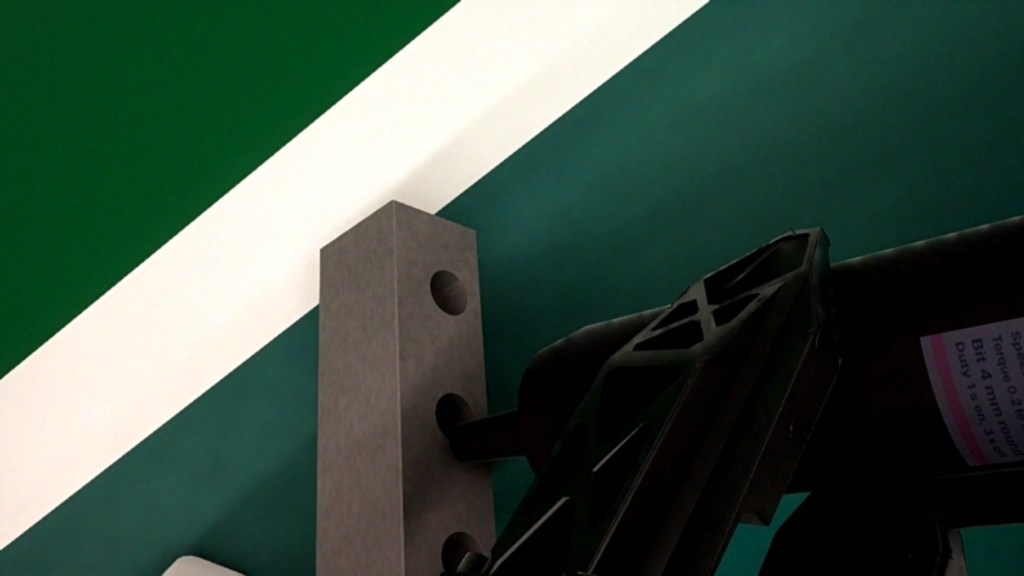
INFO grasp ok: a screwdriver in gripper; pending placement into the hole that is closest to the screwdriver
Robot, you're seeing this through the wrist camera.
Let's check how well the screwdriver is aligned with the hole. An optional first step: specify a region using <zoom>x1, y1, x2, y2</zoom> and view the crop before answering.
<zoom>420, 350, 620, 550</zoom>
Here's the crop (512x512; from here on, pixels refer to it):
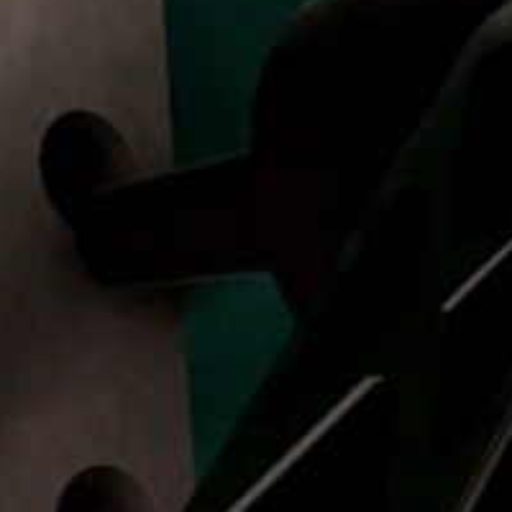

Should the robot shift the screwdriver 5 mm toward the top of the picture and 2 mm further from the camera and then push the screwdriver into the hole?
Not yet. Tilt the screwdriver's rear end 8° toward the top of the picture and 3° nearer to the camera, pivoting on its leading end. Then make that move, and guide it straight in.
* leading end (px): (109, 238)
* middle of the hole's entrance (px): (90, 173)
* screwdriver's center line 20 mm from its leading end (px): (305, 203)
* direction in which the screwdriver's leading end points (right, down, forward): [-0.77, 0.23, 0.60]
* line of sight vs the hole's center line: 44°
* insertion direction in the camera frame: [-0.68, 0.36, 0.64]
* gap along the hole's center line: 1 mm
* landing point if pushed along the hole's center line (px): (98, 242)
